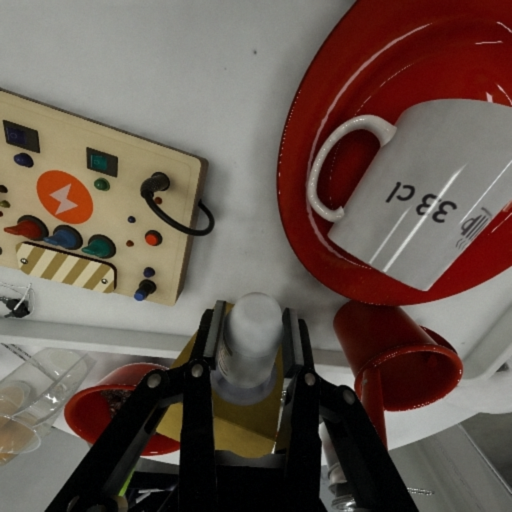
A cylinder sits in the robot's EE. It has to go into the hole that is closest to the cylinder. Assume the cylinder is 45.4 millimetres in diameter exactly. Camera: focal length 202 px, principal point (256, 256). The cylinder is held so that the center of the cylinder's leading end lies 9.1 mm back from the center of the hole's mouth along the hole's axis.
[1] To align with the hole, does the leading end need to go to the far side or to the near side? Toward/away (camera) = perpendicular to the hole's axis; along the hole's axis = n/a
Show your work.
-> Leading end at (245, 356), hole at (243, 367)
Gap along the axis ≈ 9.1 mm
Pushed straight in, it lands at (244, 364)
Its miss has a component of 4.0 px to the far side
Scale that way ≈ 1.11 px/mm
Offset = 4.0 / 1.11 = 3.6 mm
So: near side
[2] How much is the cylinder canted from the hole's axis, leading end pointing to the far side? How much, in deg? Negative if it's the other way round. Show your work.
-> Leading end at (245, 356)
50 mm back along its center line: (254, 325)
If it were straight, that would be at (254, 308)
The difference has a component of 14.5 px to the near side
At about 1.01 px/mm, that's 14.5 / 1.01 = 14.4 mm
Its back end leans asin(14.4 / 50) = 17° that way, so its leading end points to the far side
So: 17
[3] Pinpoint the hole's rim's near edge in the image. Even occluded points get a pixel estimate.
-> (237, 397)
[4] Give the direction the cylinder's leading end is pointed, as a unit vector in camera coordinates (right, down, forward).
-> [-0.14, 0.74, 0.66]
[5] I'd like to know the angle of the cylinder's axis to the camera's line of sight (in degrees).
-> 22 degrees
